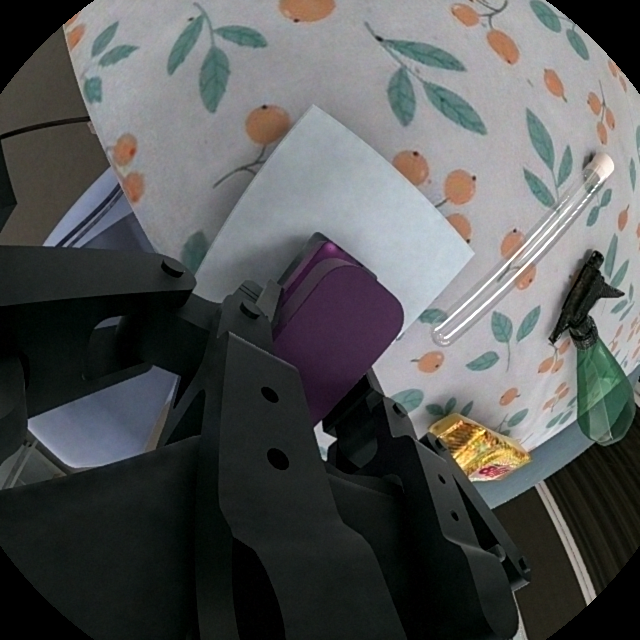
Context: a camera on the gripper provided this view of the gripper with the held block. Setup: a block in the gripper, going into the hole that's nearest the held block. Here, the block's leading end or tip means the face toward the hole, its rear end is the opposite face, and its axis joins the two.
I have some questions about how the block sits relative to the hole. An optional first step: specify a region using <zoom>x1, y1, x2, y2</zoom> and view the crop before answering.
<zoom>120, 160, 440, 480</zoom>
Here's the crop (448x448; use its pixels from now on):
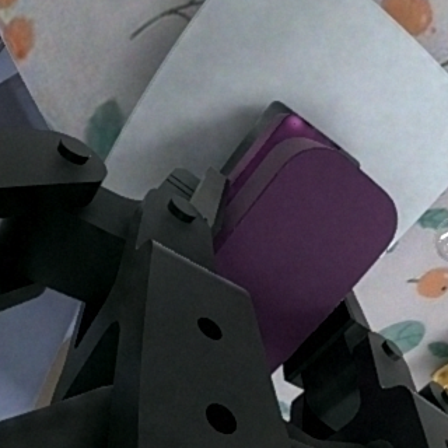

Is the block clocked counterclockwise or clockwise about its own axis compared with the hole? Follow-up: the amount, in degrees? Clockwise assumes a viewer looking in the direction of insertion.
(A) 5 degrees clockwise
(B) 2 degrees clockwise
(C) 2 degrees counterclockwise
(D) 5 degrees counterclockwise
B

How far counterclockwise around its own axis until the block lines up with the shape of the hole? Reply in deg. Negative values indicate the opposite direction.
2

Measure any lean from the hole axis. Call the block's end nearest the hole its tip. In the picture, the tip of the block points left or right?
left

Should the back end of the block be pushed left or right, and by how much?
Left, 4°
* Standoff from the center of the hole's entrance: 9.3 mm
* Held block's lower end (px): (256, 227)
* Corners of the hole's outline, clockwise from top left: (275, 97), (363, 165), (243, 299), (161, 254)
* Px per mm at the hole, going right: 3.1
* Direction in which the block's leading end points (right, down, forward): [-0.13, -0.31, 0.94]

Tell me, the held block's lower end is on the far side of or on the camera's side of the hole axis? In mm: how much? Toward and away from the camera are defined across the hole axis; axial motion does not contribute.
0.5 mm to the far side
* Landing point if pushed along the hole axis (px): (256, 213)
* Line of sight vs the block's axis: 19 degrees
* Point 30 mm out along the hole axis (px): (257, 266)

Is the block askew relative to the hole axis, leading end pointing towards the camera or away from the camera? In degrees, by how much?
11 degrees away

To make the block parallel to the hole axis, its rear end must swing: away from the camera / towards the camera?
Away
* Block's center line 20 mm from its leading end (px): (262, 252)
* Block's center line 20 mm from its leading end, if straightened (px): (257, 266)
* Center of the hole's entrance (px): (256, 211)
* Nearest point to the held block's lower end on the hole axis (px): (256, 226)
